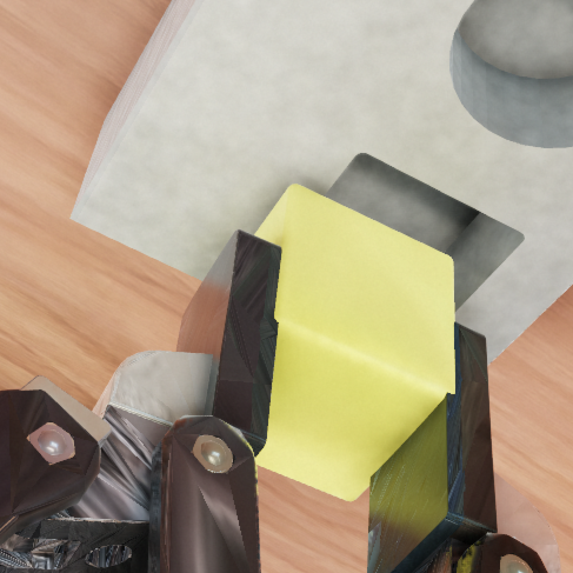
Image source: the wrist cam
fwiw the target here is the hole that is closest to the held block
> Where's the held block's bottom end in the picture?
x=327, y=277
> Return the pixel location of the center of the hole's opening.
x=390, y=257
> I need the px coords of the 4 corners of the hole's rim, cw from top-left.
x=359, y=149, x=528, y=236, x=417, y=351, x=261, y=276
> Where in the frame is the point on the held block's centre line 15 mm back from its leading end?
x=321, y=344
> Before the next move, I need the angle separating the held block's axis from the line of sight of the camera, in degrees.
42.6
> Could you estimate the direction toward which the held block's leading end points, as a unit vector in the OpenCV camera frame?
[0.12, -0.68, 0.73]
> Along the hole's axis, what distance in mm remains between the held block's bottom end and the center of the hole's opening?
2 mm
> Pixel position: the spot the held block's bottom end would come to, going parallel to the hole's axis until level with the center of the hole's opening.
x=328, y=269
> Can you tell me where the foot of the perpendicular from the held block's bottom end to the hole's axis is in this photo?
x=390, y=265
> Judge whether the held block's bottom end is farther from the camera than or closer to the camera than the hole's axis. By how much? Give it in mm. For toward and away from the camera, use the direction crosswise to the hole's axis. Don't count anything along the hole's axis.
4 mm farther
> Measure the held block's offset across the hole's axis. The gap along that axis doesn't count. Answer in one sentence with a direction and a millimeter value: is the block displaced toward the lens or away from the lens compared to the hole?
It is displaced 4 mm away from the lens.
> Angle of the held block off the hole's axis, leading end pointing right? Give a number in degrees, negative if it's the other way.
-0.7
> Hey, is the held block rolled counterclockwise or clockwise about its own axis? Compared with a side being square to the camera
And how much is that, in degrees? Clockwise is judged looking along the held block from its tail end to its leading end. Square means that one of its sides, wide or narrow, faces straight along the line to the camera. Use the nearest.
25.9° clockwise
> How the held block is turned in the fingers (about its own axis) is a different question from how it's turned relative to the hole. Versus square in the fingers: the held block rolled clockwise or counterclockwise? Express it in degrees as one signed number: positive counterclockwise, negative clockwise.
-1.1
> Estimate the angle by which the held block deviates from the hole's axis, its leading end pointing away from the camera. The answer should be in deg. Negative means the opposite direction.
-0.3
